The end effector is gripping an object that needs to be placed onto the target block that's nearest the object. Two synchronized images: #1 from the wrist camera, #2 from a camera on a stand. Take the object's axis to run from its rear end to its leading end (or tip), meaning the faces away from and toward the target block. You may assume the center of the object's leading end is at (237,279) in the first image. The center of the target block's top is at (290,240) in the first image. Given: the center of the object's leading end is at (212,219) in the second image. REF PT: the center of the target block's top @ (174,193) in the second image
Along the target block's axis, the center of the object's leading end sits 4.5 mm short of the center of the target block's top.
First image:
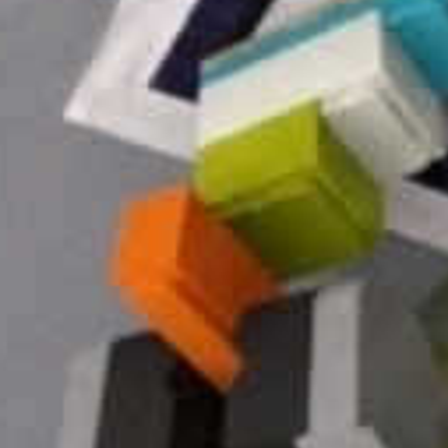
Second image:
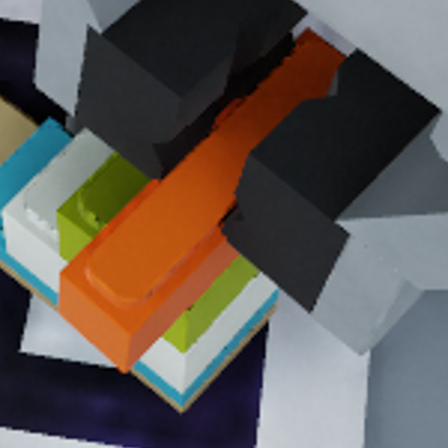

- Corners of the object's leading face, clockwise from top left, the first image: (126,203), (189,183), (336,347), (278,359)
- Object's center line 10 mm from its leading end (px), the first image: (226,356)
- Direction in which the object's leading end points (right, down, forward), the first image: [0.15, -0.80, 0.59]
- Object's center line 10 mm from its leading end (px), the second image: (223,171)
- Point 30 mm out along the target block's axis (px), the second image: (184,6)
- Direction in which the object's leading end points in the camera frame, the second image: [0.06, 0.50, 0.86]
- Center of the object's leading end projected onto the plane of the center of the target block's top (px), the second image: (210,242)
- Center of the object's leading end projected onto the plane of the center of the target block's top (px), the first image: (239,247)
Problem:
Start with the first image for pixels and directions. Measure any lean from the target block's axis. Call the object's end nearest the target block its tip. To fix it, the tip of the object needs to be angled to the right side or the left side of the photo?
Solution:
It needs to be angled to the left side.
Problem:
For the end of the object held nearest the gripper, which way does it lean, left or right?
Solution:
left
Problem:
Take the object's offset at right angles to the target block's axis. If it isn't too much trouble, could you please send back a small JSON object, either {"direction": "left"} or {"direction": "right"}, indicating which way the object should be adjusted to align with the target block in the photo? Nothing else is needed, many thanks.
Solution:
{"direction": "right"}
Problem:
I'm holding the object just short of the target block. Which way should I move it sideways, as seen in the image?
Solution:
Right.
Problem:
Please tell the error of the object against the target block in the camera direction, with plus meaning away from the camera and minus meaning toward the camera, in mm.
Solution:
+1.5 mm
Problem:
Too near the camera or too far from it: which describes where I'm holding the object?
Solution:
Too far from it.
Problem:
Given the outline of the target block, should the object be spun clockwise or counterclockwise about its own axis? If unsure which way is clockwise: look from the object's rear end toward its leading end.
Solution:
Counterclockwise
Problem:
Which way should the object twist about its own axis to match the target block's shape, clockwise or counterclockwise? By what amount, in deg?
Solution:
Counterclockwise, 1.6°
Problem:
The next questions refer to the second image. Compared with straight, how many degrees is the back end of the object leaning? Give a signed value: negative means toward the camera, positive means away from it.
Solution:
-4.2°
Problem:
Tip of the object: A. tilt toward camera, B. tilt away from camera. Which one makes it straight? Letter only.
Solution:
A
